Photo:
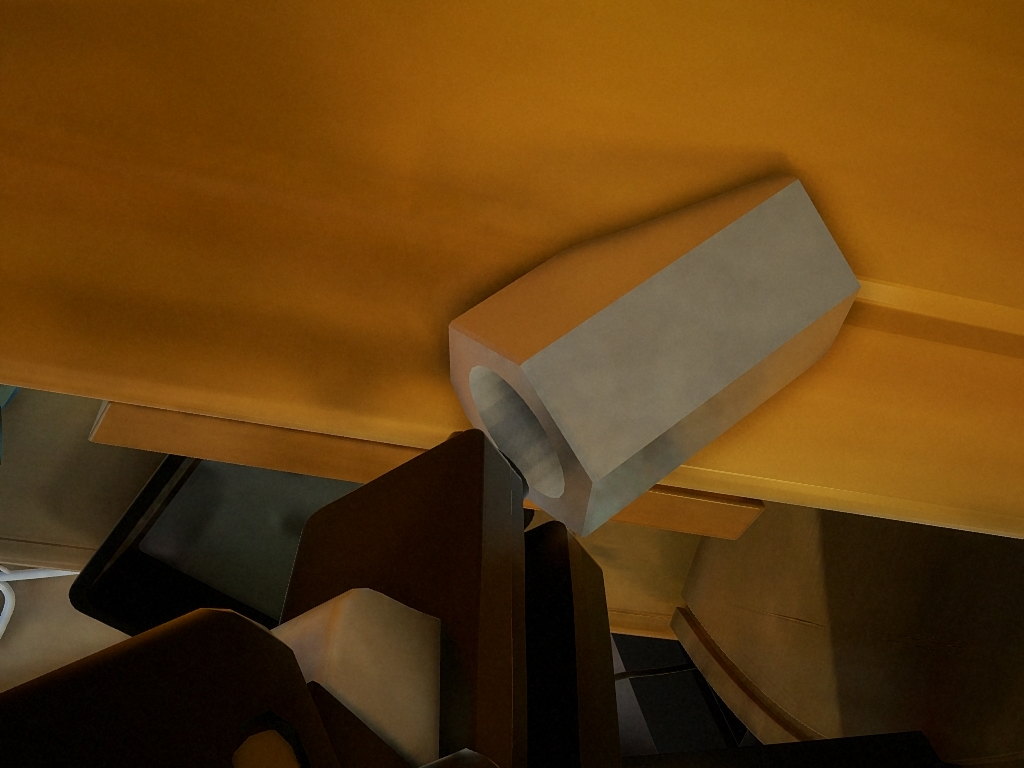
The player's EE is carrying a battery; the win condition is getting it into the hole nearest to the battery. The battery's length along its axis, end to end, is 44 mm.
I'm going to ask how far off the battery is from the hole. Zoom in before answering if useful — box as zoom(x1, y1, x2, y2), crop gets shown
zoom(370, 290, 680, 600)
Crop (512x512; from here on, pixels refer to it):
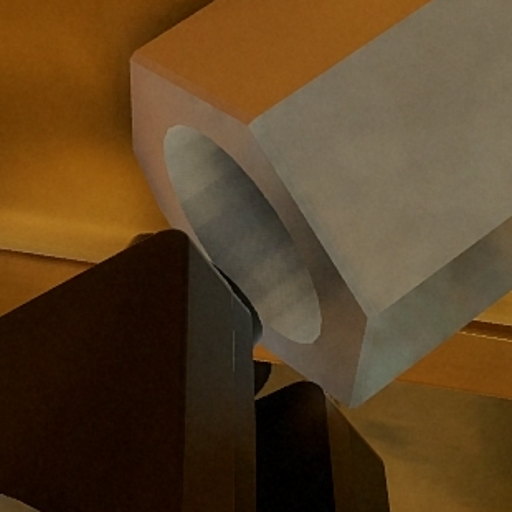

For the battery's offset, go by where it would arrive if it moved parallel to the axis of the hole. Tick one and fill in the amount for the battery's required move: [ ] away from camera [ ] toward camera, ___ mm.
Toward camera, 1.3 mm

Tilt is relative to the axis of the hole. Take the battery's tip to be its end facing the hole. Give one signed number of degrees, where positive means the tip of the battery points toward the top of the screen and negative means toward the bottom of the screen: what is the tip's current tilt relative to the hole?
17

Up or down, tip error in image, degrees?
Up 17°

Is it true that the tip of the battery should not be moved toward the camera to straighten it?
No
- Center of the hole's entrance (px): (240, 235)
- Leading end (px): (198, 286)
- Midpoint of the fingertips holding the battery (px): (140, 407)
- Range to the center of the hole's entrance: 11.5 cm
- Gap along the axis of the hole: 3.8 mm
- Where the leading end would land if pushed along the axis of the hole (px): (245, 254)
